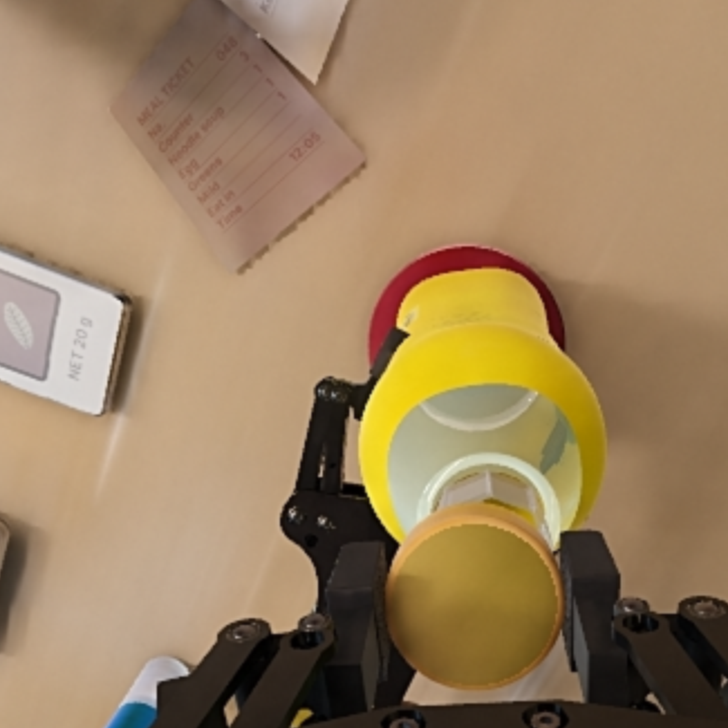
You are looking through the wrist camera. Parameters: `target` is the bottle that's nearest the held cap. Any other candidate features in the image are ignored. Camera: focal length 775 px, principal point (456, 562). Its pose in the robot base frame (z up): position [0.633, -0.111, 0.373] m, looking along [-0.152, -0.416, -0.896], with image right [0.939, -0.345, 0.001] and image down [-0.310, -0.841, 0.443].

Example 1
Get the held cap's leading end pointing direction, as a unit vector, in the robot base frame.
[-0.07, -0.27, -0.96]

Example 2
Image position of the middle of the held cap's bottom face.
(474, 586)

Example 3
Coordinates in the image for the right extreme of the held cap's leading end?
(559, 580)

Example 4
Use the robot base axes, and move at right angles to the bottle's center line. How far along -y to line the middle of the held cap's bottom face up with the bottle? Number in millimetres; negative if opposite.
2

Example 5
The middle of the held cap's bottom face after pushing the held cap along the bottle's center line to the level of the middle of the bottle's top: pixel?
(472, 547)

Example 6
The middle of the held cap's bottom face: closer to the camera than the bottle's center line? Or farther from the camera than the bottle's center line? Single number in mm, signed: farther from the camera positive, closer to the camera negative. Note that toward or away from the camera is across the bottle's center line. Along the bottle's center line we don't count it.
-1

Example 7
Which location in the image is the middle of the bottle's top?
(490, 549)

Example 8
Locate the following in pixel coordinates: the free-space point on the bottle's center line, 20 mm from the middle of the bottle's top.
(495, 596)

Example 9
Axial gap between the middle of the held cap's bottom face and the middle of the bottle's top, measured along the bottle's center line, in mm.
17 mm

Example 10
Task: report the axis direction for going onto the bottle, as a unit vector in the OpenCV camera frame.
[0.00, -0.44, 0.90]

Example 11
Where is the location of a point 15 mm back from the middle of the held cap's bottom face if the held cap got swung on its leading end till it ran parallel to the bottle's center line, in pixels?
(476, 627)

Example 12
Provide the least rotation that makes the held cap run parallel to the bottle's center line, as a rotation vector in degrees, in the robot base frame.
[16, -4, 0]

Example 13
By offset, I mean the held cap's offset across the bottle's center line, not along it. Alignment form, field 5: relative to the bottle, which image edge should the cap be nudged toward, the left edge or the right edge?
Right edge

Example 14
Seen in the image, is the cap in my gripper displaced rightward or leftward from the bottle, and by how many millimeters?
Leftward, 4 mm

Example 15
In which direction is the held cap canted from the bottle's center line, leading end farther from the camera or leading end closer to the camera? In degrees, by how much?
farther, 16.4°

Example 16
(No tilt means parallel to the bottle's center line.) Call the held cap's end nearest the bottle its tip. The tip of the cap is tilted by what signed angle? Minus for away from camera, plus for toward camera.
-16.4°
